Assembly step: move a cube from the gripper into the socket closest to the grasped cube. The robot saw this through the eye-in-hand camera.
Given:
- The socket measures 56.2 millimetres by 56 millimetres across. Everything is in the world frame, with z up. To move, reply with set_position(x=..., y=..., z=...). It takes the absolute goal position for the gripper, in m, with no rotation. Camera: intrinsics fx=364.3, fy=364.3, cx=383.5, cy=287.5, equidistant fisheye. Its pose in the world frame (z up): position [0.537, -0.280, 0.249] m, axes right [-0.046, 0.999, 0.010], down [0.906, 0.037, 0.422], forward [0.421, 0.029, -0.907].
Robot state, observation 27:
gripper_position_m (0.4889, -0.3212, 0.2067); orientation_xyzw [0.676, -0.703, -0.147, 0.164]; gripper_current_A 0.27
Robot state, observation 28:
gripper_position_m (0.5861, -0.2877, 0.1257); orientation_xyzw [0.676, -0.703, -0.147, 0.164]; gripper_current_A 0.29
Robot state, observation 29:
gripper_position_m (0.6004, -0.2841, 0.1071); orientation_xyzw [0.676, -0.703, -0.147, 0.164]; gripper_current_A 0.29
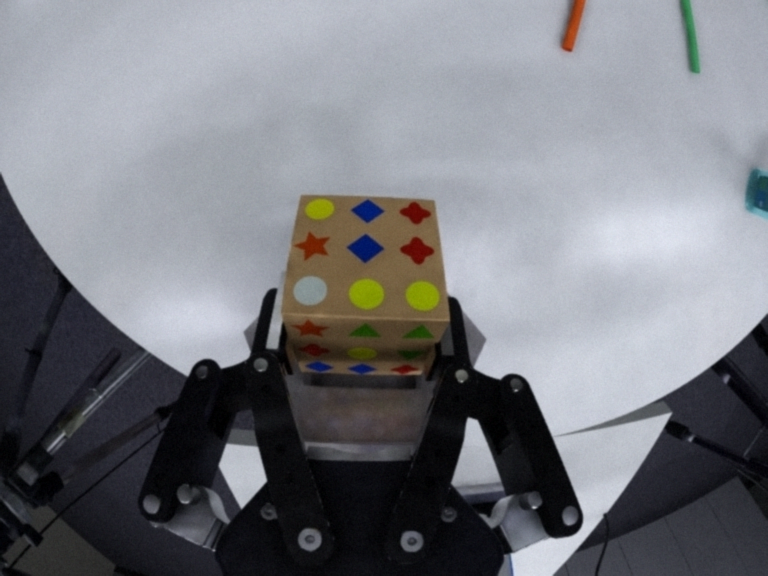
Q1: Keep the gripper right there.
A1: set_position(x=0.6004, y=-0.2841, z=0.1071)
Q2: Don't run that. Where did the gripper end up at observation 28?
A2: (0.5861, -0.2877, 0.1257)
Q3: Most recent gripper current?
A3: 0.29 A
